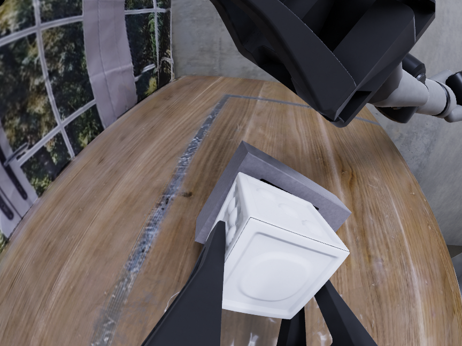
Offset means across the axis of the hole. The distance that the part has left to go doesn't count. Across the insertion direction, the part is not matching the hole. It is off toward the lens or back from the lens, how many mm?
Toward the lens, 13.1 mm.
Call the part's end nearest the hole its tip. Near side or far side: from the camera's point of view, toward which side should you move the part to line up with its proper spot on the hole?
Far side
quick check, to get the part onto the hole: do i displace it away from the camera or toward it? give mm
away from the camera, 13.1 mm
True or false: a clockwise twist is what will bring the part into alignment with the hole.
True
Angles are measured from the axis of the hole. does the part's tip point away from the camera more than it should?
yes
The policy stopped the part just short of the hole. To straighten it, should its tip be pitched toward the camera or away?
Its tip should be pitched toward the camera.
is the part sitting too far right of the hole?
no
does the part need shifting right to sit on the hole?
yes
